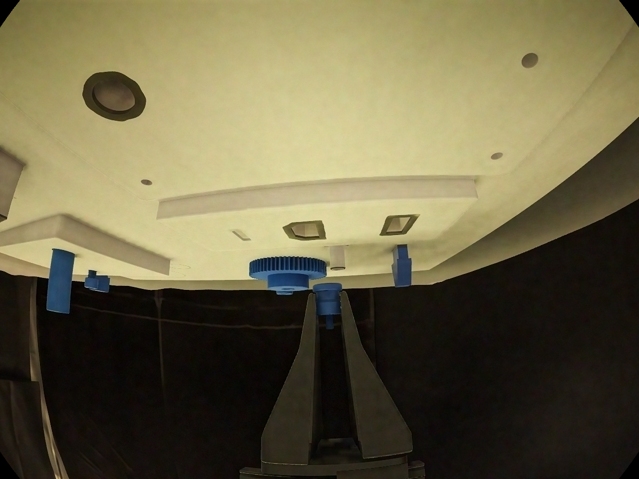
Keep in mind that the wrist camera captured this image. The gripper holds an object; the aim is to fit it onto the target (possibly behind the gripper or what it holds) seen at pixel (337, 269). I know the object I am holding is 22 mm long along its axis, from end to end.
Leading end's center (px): (327, 284)
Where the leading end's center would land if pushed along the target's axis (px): (326, 265)
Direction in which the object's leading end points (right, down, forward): [-0.05, -0.95, 0.30]
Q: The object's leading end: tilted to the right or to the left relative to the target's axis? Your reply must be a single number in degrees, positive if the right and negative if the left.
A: -1
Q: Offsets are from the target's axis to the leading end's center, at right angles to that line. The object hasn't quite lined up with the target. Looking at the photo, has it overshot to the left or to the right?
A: It has overshot to the left.
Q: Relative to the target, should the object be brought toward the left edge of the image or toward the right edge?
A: It should be brought toward the right edge.
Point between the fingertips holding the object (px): (329, 297)
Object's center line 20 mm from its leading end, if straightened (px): (328, 324)
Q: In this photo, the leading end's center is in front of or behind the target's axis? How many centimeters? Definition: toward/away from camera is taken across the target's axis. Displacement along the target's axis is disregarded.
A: Unclear from this view: probably between 2.00 cm in front and 0.60 cm in front. A closer look or another angle would help.
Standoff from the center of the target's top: 0.97 cm
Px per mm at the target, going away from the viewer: 0.3
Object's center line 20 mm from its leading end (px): (329, 324)
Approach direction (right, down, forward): [-0.03, -0.96, 0.28]
